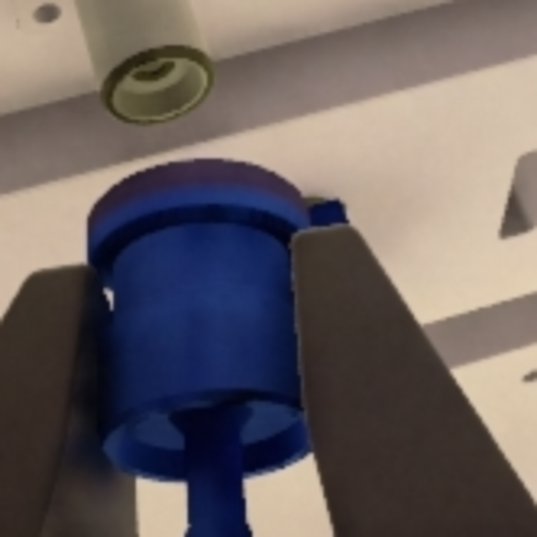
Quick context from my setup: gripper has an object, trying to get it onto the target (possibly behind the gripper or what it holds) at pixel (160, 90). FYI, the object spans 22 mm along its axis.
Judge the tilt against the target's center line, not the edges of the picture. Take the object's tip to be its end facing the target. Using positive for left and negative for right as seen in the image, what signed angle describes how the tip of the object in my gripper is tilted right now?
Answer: -12°
